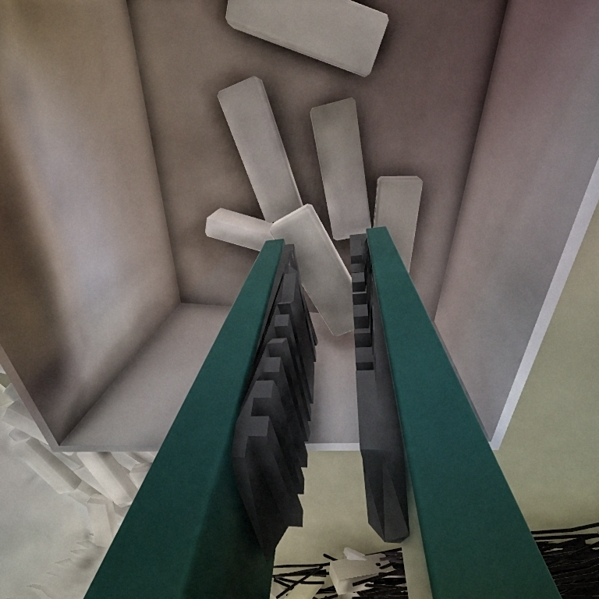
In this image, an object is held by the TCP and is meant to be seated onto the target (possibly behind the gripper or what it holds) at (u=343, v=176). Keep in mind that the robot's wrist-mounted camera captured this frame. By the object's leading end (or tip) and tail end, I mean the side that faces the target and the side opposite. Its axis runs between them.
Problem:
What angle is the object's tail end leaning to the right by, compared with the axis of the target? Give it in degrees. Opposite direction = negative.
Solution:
-1

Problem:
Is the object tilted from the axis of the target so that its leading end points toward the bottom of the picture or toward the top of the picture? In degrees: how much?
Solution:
0°

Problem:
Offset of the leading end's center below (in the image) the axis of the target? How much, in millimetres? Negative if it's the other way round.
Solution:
20.1

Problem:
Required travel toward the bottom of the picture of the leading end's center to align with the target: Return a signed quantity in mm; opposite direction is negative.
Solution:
-20.1

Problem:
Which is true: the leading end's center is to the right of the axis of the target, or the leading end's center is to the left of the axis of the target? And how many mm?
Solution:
Left, 3.6 mm

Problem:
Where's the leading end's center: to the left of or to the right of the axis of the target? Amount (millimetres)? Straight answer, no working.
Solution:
Left, 3.6 mm

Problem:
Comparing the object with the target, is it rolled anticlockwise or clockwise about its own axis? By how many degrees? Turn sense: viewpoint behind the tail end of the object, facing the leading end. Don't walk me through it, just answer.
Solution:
Anticlockwise, 17°

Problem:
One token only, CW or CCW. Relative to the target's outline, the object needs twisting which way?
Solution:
CW

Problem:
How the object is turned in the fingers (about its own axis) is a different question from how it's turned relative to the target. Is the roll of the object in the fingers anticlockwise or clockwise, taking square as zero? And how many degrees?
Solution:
Anticlockwise, 21°

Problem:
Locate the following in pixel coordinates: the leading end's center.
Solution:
(323, 270)

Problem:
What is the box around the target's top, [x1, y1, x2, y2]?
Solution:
[308, 95, 372, 242]

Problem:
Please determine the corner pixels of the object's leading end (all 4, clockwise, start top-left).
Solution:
(271, 223), (310, 201), (370, 312), (335, 326)

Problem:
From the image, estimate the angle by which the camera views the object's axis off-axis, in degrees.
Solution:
24°

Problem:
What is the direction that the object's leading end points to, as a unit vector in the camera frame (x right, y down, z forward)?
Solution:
[0.12, -0.48, 0.87]

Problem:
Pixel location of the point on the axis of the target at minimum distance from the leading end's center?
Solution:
(343, 185)

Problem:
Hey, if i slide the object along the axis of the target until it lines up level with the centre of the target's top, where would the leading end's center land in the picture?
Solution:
(325, 252)

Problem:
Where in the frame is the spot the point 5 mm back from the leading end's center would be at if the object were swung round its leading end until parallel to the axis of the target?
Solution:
(323, 278)
